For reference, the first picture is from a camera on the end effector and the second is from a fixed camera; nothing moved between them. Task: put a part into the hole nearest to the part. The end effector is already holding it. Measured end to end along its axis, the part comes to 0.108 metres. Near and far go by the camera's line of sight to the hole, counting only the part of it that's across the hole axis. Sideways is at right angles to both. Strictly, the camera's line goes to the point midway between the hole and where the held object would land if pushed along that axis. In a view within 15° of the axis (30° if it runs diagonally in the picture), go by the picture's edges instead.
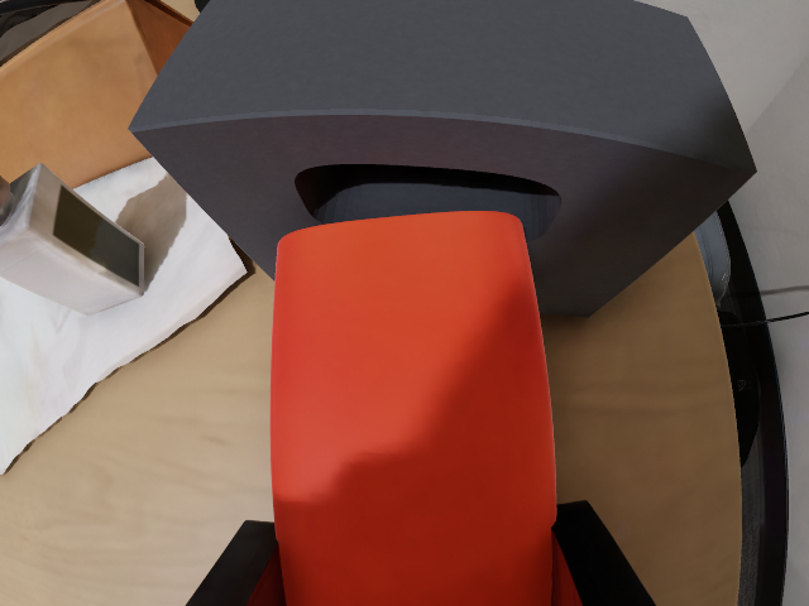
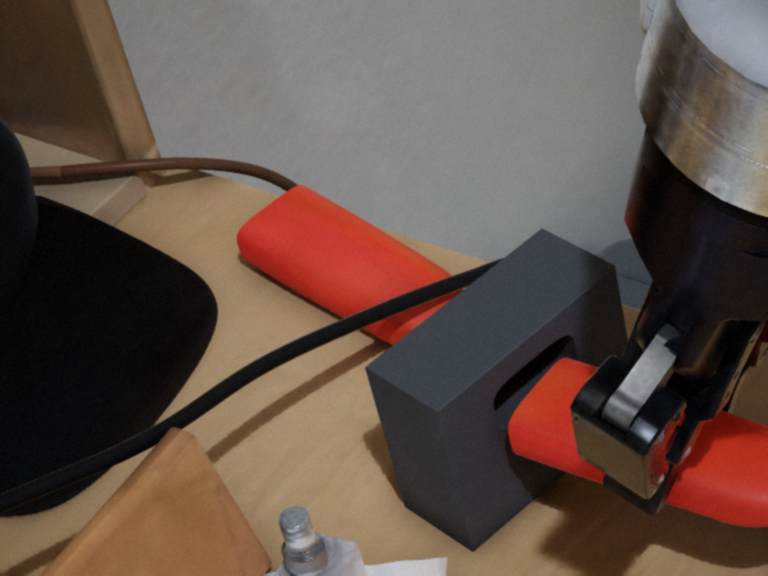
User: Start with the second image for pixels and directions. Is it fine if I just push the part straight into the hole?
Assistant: No. Tilt the part's back end 10° toward the bottom of the picture and 3° toward the viewer, pivoting on its leading end. Shift the part 0.0064 m toward the top of the picture and 0.0027 m toward the viewer. Then push it straight in.
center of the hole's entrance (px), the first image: (425, 206)
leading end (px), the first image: (400, 245)
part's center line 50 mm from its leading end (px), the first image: (419, 556)
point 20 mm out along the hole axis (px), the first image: (411, 327)
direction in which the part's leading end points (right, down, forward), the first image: [-0.06, -0.94, 0.35]
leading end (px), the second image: (540, 405)
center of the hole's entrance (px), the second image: (536, 382)
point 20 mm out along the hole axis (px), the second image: (575, 405)
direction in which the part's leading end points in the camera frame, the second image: [-0.77, -0.24, 0.59]
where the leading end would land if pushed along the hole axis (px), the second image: (530, 399)
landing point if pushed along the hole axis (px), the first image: (403, 221)
